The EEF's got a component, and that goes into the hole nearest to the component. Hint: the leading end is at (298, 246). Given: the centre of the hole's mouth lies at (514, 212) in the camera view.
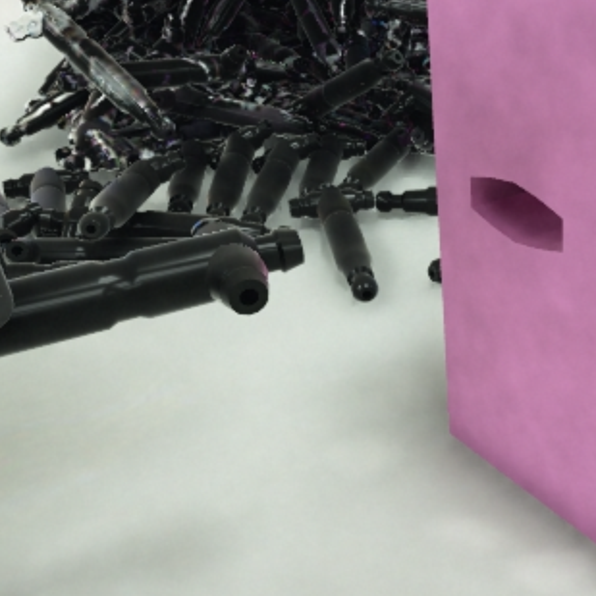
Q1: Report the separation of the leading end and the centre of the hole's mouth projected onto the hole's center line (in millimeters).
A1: 32.7 mm
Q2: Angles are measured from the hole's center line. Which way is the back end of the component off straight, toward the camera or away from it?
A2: Away from the camera, by 11°.
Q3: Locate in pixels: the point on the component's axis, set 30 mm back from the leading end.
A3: (39, 310)
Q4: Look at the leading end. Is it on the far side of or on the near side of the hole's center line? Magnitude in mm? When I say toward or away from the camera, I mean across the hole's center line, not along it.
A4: far side, 0.4 mm
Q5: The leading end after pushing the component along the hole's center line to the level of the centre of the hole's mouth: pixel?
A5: (505, 188)
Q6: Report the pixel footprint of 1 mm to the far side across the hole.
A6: 3.8
